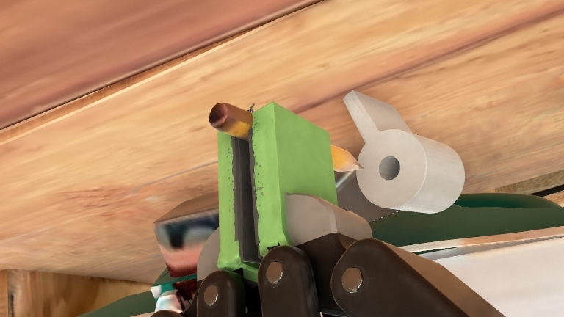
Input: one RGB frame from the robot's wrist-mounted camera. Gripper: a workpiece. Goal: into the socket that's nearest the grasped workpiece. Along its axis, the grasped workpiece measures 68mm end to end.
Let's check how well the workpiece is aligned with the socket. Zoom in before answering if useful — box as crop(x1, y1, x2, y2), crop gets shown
crop(320, 120, 420, 220)
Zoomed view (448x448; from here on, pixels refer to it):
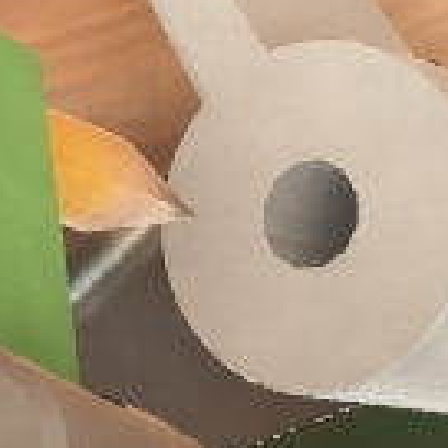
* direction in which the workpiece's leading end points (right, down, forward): [0.63, 0.21, 0.75]
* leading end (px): (195, 216)
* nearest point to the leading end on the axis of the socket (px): (209, 191)
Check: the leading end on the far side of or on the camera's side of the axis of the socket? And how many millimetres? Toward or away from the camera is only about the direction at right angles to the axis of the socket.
far side, 1 mm
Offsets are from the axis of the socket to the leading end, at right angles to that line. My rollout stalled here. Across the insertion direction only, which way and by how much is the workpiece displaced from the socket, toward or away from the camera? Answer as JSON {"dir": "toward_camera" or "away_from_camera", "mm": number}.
{"dir": "away_from_camera", "mm": 1}
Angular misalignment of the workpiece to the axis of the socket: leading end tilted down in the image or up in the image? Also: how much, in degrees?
down, 5°
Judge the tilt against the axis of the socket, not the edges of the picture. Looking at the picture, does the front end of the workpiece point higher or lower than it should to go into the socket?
lower
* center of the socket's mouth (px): (310, 214)
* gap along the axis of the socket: 14 mm
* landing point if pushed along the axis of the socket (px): (296, 238)
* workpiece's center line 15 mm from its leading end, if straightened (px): (76, 191)
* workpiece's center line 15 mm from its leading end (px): (84, 175)
